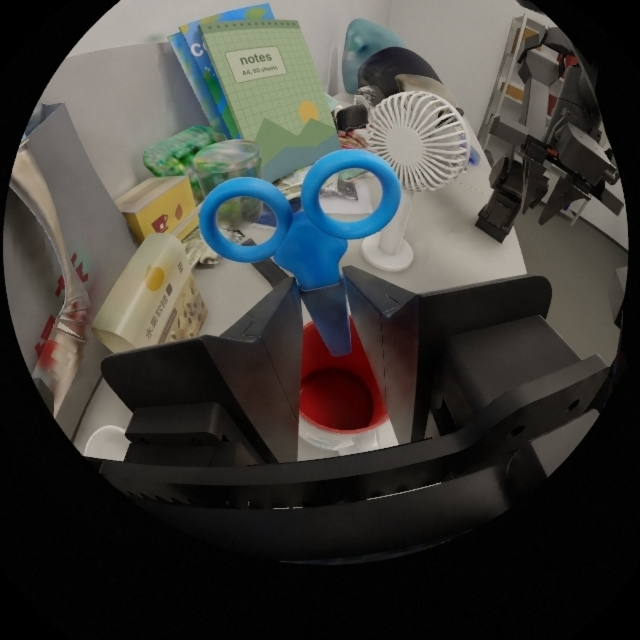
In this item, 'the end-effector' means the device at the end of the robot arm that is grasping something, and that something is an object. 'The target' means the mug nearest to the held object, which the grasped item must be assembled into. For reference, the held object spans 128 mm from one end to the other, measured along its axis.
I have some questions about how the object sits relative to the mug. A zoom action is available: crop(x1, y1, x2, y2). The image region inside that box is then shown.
crop(210, 250, 450, 490)
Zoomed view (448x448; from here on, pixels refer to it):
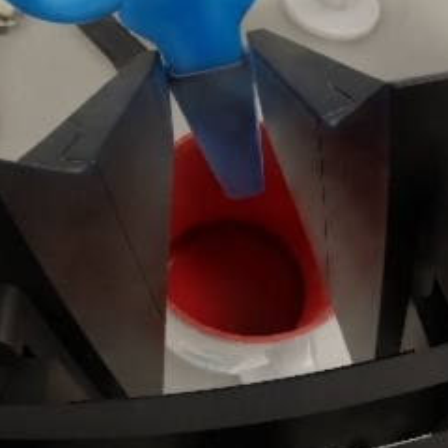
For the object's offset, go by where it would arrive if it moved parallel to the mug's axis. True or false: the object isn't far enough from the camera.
False
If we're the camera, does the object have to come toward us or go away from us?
toward us
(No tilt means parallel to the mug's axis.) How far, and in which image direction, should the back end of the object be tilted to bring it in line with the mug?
12° to the right
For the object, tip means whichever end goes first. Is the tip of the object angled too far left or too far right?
Too far right
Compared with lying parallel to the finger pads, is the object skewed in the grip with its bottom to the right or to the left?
right
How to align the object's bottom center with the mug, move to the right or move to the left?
right
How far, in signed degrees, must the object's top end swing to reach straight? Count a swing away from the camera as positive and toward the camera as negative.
+7°
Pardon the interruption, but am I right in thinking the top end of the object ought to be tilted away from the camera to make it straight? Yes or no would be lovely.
Yes
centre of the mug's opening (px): [254, 221]
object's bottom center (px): [245, 190]
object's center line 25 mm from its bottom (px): [235, 157]
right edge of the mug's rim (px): [364, 254]
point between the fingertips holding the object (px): [199, 64]
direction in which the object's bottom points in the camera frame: [0.19, 0.50, 0.85]
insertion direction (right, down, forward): [-0.05, 0.54, 0.84]
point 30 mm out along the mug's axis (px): [268, 180]
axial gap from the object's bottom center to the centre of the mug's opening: 1 mm
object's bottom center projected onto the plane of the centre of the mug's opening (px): [245, 191]
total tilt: 14°
